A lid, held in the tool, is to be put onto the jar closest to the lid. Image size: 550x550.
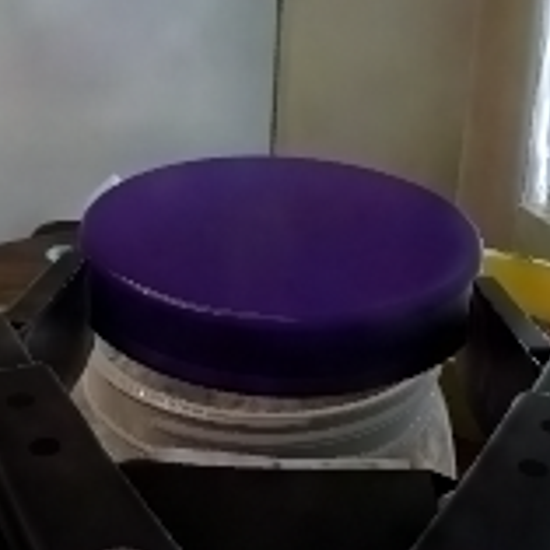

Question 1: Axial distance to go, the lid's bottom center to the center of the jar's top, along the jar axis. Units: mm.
12.3 mm
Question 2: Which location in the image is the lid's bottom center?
(279, 273)
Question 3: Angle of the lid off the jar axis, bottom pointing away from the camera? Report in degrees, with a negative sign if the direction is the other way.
+6
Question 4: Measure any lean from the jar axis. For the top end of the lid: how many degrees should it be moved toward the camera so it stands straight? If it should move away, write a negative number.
-6°
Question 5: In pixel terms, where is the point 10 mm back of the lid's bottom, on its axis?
(281, 234)
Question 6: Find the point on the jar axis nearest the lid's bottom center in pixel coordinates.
(266, 267)
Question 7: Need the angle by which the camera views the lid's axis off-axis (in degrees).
62 deg
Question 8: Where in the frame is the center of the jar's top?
(263, 314)
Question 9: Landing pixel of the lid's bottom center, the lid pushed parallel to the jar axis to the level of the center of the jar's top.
(276, 320)
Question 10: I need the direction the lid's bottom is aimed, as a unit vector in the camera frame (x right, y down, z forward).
[-0.06, 0.94, 0.33]
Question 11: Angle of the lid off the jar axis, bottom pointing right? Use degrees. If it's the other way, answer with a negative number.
0
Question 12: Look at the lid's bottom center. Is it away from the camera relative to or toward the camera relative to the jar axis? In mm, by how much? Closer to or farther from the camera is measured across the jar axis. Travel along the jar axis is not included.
Toward, 3.0 mm
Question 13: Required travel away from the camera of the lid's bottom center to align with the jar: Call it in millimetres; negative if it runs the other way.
+3.0
